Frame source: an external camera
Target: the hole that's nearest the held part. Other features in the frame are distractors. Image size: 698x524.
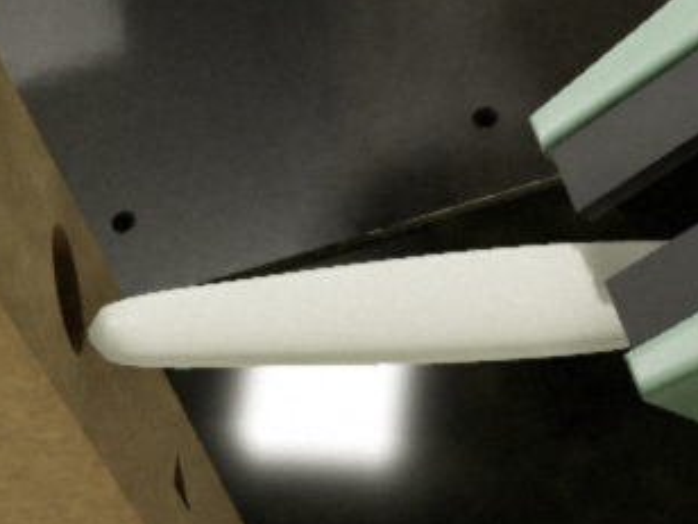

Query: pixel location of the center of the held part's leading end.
(88, 335)
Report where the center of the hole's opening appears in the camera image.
(68, 288)
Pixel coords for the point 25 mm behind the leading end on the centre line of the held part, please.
(340, 316)
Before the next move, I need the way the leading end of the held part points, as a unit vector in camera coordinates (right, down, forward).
[-0.98, 0.09, -0.18]
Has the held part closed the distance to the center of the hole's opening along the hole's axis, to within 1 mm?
Yes
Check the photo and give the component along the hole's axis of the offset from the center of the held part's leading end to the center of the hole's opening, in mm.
1.0
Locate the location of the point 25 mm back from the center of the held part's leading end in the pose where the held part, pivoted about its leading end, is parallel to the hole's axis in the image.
(341, 276)
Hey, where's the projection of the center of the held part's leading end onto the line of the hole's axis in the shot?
(77, 285)
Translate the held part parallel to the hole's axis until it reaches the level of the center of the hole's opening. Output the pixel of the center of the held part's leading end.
(79, 337)
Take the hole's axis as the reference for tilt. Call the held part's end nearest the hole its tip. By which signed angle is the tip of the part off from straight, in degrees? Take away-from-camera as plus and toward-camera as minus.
-17°
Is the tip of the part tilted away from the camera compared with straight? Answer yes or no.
no
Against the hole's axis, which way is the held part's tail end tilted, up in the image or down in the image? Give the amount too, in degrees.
9 degrees down
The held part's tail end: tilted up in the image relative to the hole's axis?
No
